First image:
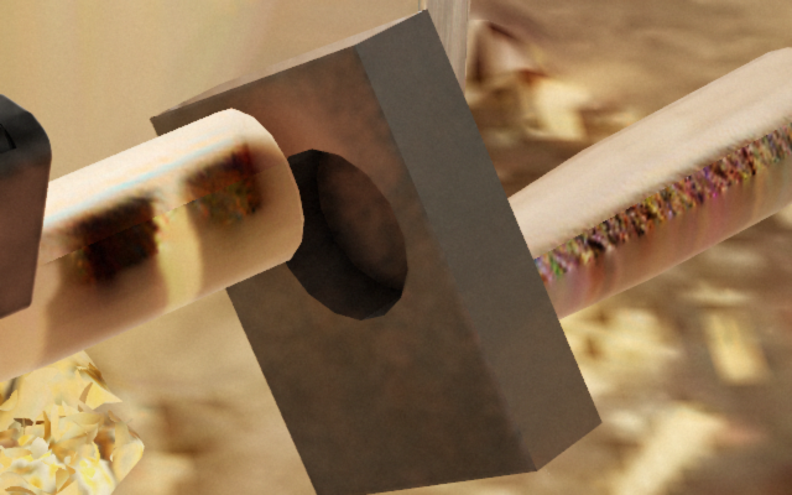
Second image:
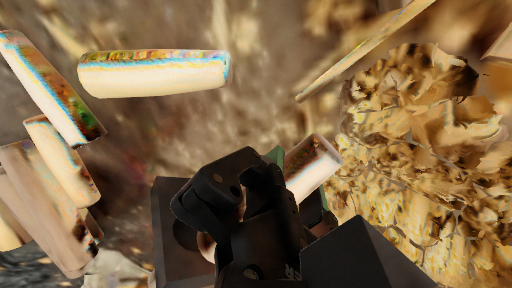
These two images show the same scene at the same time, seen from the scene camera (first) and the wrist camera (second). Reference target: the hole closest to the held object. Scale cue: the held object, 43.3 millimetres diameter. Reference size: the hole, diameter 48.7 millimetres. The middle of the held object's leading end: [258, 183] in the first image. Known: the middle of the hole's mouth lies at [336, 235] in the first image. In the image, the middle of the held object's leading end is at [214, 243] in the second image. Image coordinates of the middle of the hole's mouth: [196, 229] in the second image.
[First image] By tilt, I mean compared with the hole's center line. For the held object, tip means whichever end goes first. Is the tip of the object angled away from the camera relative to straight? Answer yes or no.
no

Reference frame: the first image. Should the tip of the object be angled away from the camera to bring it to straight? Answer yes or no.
yes

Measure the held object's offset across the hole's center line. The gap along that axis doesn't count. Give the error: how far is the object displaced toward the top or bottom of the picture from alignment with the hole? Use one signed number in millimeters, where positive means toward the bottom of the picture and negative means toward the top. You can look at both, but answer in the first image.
-22.3 mm

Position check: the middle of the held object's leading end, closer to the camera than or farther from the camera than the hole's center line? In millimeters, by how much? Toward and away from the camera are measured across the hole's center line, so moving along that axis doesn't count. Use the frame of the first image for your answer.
Farther, 9.8 mm

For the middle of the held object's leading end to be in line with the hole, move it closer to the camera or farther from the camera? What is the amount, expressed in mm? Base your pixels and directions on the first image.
Closer, 9.8 mm

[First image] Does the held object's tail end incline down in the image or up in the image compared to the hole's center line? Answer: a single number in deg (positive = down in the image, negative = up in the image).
-5

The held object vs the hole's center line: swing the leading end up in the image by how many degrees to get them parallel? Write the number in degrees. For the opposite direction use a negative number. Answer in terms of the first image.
5
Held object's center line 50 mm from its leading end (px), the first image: [99, 252]
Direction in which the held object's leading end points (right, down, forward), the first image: [0.79, -0.37, 0.49]
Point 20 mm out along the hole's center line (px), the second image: [202, 218]
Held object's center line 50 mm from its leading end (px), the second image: [245, 216]
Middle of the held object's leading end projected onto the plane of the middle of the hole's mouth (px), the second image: [211, 246]
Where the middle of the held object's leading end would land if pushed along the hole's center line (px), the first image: [275, 174]
